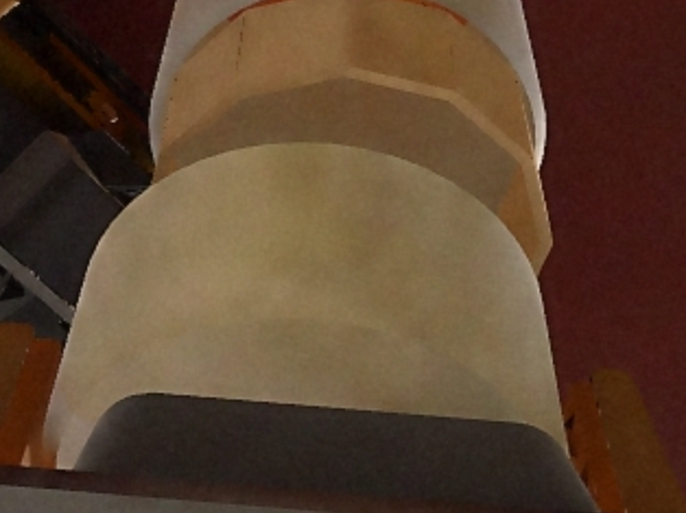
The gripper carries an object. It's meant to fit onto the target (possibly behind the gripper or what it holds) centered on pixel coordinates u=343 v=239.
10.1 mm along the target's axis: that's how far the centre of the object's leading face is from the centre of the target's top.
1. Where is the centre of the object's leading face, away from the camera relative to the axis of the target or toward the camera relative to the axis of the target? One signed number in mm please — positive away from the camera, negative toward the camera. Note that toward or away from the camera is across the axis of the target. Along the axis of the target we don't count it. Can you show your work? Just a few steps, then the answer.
Leading end at (310, 329), target at (343, 239)
Gap along the axis ≈ 10.1 mm
Pushed straight on, it lands at (312, 268)
Its miss has a component of 30.3 px away from the camera
Scale that way ≈ 6.52 px/mm
Offset = 30.3 / 6.52 = 4.6 mm
Answer: 4.6
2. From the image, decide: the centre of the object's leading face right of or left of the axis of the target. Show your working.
Leading end at (310, 329), target at (343, 239)
Gap along the axis ≈ 10.1 mm
Pushed straight on, it lands at (312, 268)
Its miss has a component of 30.3 px left
Scale that way ≈ 8.53 px/mm
Offset = 30.3 / 8.53 = 3.6 mm
Answer: Left
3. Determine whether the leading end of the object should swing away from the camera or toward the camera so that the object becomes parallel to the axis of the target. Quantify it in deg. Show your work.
If it were straight, the object would be seen about 44° from end-on
It's seen about 44° from end-on
Its rear end leans 44 - 44 = 0°
Answer: 0°
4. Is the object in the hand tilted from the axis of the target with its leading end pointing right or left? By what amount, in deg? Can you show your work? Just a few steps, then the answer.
Leading end at (310, 329)
10 mm back along its center line: (306, 397)
If it were straight, that would be at (307, 398)
The difference has a component of 0.6 px left
At about 9.55 px/mm, that's 0.6 / 9.55 = 0.1 mm
Its rear end leans asin(0.1 / 10) = 1° that way, so its leading end points right
Answer: Right, 1°
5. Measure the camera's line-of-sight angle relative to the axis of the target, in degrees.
40°
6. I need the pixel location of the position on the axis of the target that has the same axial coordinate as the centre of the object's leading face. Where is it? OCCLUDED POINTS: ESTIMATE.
(343, 300)
